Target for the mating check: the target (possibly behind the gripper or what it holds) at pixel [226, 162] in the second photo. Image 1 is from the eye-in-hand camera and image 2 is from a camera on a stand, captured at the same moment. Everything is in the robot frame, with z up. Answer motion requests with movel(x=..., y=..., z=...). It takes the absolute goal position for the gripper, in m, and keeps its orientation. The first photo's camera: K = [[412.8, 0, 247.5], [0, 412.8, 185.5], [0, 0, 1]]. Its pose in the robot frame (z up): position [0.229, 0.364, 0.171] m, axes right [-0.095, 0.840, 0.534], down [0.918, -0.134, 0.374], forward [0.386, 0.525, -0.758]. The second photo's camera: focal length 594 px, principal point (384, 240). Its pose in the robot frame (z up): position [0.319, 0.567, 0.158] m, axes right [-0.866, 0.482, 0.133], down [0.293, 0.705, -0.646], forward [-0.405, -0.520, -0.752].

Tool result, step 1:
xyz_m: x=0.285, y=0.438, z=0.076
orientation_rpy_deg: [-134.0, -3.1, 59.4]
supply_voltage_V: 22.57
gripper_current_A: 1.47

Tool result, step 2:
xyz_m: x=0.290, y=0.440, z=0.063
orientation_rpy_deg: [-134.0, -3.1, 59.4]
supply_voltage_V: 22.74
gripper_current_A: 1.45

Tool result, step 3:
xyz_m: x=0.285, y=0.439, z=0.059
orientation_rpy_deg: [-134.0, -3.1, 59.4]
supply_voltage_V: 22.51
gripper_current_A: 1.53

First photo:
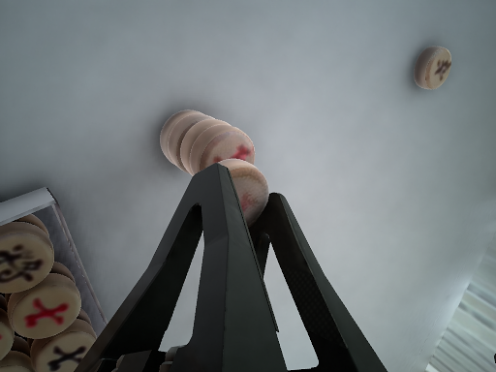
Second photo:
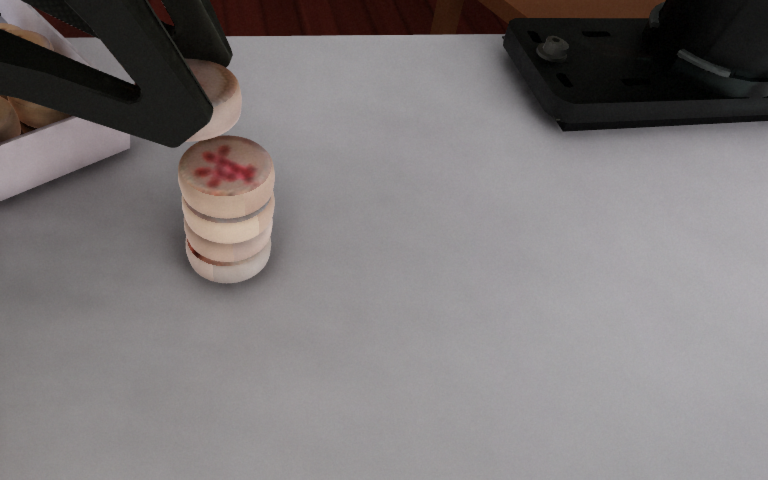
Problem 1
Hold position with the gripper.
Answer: movel(x=0.285, y=0.439, z=0.059)
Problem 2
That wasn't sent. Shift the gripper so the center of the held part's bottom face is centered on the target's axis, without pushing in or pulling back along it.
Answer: movel(x=0.279, y=0.447, z=0.059)
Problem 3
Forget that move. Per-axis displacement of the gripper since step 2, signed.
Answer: x=-0.005, y=-0.001, z=-0.004
